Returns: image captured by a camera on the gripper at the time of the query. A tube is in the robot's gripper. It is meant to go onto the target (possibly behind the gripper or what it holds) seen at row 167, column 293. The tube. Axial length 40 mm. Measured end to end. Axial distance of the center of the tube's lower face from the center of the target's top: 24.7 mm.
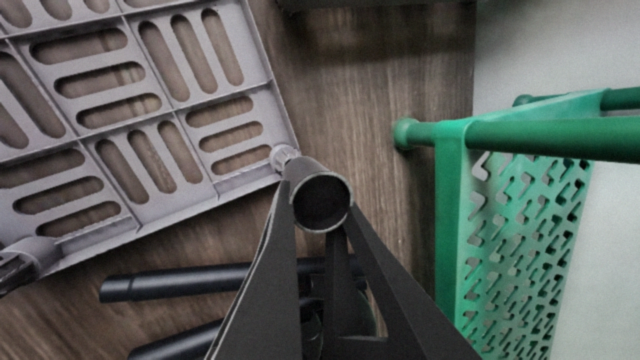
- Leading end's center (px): (302, 174)
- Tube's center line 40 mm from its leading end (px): (322, 204)
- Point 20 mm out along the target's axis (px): (299, 172)
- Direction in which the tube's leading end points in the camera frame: [-0.29, -0.32, 0.90]
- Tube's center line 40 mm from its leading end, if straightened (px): (325, 195)
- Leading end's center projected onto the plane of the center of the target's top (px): (293, 167)

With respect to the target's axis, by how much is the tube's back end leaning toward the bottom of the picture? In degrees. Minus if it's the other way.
5.6

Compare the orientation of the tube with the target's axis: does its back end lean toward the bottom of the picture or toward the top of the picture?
Down
